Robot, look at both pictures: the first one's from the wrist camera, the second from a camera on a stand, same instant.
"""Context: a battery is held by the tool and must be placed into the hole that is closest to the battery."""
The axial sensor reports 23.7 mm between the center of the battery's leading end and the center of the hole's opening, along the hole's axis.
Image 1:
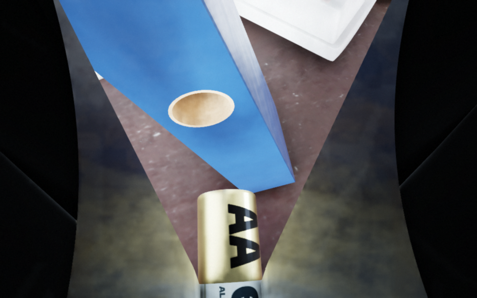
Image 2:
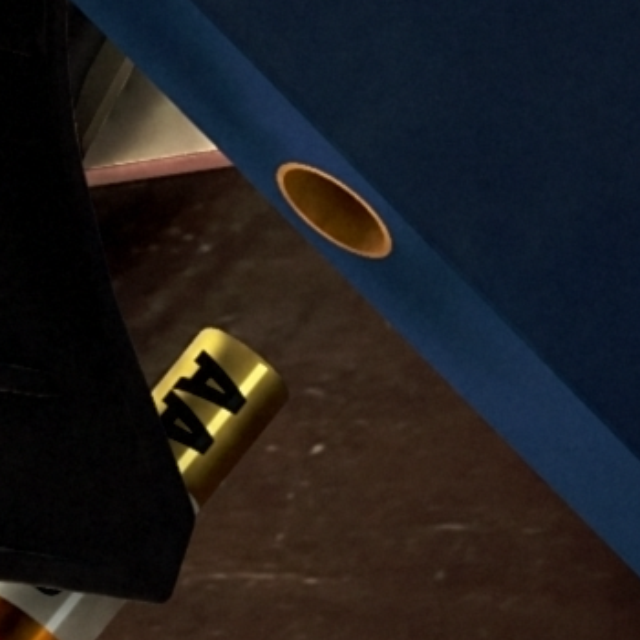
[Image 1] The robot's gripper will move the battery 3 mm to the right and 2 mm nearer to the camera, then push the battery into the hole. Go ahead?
No. That move goes the wrong way. Tilt the battery's tail end 6 degrees to the right and 3 degrees nearer to the camera, pivoting on its leading end. Shift the battery 3 mm to the left and 2 mm nearer to the camera. Then slide it straight in.
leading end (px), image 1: [226, 195]
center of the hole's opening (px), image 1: [201, 110]
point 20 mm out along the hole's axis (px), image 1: [211, 181]
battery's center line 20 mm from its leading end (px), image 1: [230, 287]
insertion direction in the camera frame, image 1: [-0.17, -0.89, 0.42]
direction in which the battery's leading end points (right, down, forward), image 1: [-0.06, -0.93, 0.37]
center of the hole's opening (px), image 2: [333, 210]
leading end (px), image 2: [248, 361]
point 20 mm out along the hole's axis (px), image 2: [243, 327]
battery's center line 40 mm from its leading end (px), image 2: [48, 607]
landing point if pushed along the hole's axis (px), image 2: [355, 222]
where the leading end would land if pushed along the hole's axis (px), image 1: [213, 112]

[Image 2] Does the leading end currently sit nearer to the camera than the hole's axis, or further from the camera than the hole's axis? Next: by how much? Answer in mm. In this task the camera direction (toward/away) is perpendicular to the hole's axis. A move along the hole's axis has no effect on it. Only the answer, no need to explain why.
nearer, 1 mm

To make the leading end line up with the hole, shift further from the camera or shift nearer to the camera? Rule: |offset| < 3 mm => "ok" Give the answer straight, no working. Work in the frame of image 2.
ok
